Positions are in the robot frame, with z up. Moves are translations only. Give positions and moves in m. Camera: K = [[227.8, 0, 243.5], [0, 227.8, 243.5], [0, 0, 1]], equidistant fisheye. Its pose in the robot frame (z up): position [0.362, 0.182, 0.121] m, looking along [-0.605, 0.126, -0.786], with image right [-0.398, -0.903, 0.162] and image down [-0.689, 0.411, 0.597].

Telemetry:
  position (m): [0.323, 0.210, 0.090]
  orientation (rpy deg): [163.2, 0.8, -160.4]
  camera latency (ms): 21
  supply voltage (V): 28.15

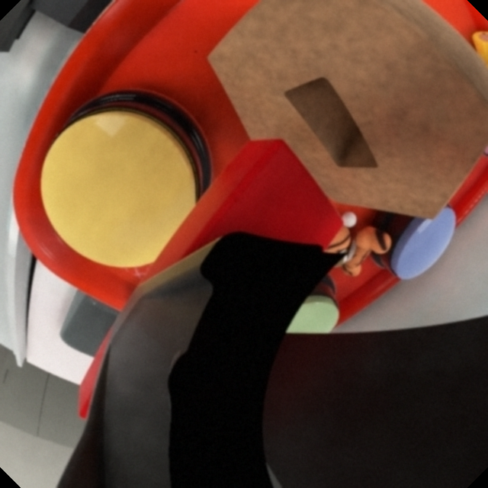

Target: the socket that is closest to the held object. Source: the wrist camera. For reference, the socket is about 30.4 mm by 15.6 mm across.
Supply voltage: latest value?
28.15 V

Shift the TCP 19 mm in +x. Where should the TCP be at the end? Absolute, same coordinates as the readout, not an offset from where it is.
[0.342, 0.210, 0.090]

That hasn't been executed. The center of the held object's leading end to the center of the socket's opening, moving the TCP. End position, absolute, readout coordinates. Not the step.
[0.329, 0.194, 0.081]
